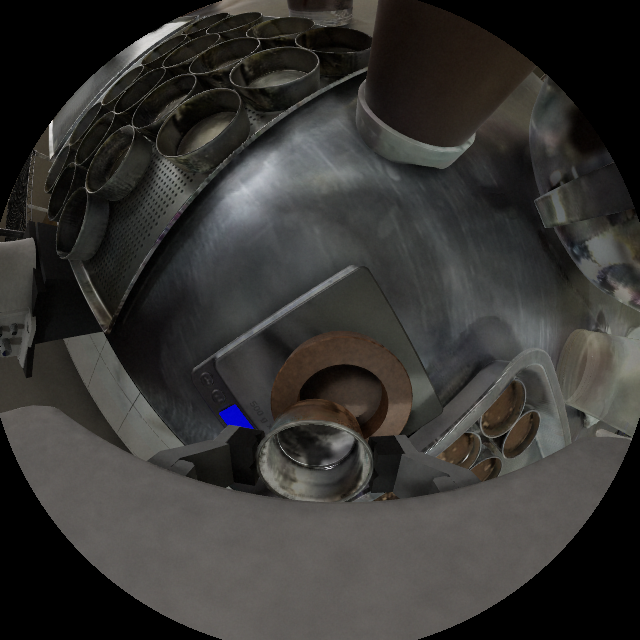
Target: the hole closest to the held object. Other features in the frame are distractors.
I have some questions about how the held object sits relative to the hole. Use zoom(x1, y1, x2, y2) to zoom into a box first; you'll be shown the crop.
zoom(220, 350, 430, 560)
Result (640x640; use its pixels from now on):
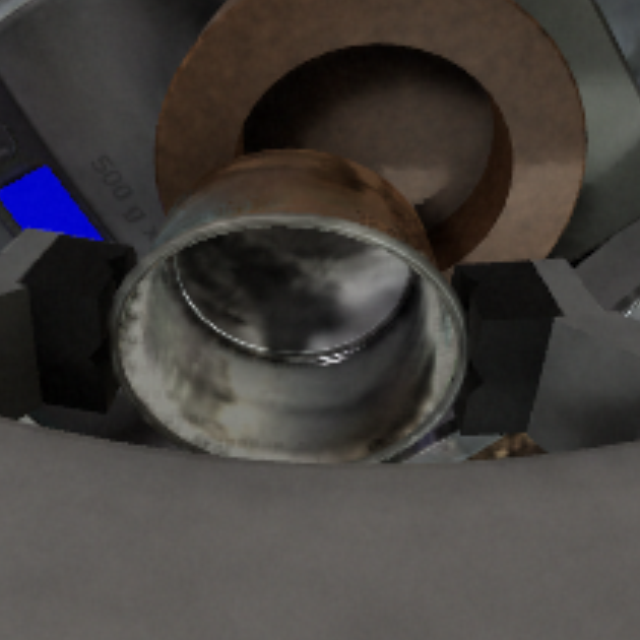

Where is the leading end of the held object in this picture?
(293, 263)

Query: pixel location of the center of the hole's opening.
(374, 178)

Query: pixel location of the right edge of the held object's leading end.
(427, 258)

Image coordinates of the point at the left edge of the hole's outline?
(232, 179)

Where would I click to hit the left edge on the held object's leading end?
(161, 260)

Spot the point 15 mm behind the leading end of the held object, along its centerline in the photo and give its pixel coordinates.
(289, 324)

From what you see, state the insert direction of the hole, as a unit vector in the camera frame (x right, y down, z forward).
[0.03, -0.09, 1.00]

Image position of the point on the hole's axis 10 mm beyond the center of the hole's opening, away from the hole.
(378, 210)

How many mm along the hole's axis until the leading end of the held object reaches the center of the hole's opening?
8.5 mm

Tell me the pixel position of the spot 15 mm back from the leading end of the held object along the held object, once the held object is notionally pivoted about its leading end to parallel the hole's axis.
(287, 326)

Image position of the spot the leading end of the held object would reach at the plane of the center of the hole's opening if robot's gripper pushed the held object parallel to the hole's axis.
(295, 234)

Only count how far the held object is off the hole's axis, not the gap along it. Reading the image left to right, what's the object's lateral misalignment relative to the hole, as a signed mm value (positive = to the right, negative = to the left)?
-12.2 mm

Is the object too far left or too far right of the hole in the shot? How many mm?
Left, 12.2 mm

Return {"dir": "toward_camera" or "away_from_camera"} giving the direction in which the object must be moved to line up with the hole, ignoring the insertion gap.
{"dir": "toward_camera"}

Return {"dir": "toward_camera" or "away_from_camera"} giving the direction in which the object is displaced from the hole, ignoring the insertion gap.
{"dir": "away_from_camera"}
